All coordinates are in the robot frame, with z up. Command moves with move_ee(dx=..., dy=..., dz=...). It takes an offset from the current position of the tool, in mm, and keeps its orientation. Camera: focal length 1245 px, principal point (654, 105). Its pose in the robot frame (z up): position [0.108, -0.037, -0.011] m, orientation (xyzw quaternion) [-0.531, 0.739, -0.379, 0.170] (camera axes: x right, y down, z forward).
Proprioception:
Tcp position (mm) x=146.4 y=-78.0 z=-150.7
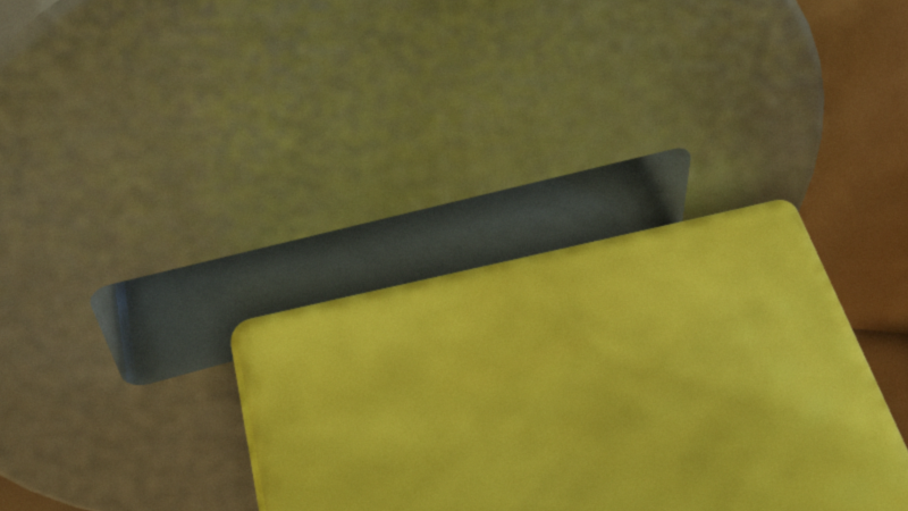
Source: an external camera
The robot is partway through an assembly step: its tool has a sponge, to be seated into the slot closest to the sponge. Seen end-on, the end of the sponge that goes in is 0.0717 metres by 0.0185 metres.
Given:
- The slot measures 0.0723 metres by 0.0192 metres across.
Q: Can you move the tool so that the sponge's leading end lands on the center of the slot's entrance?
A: move_ee(dx=3.8, dy=13.0, dz=3.5)
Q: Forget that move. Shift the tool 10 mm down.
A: move_ee(dx=0.0, dy=0.0, dz=-10.0)
